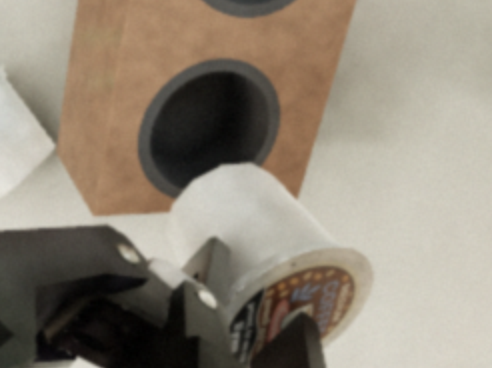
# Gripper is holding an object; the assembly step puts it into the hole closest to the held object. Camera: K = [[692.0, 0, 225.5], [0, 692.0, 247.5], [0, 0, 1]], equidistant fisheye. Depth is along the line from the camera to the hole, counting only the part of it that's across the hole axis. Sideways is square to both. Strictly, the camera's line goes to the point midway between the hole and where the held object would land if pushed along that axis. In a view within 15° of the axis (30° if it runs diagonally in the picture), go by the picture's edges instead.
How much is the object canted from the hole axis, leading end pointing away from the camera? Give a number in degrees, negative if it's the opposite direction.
-6
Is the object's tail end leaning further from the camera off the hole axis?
yes
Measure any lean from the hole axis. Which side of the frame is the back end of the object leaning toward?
Left
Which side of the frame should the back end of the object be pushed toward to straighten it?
Right
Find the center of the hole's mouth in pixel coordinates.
(211, 132)
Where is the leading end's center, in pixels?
(221, 210)
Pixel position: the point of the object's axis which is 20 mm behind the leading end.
(251, 254)
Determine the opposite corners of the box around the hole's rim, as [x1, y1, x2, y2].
[150, 71, 269, 190]
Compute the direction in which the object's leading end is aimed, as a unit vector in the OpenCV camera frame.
[-0.42, -0.66, 0.62]
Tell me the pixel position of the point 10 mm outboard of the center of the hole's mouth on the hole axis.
(224, 145)
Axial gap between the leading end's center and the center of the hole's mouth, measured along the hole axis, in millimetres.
35 mm
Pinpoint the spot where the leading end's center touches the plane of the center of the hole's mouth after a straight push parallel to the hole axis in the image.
(176, 159)
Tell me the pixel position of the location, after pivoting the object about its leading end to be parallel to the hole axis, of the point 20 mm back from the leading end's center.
(253, 245)
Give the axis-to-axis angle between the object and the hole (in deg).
9°
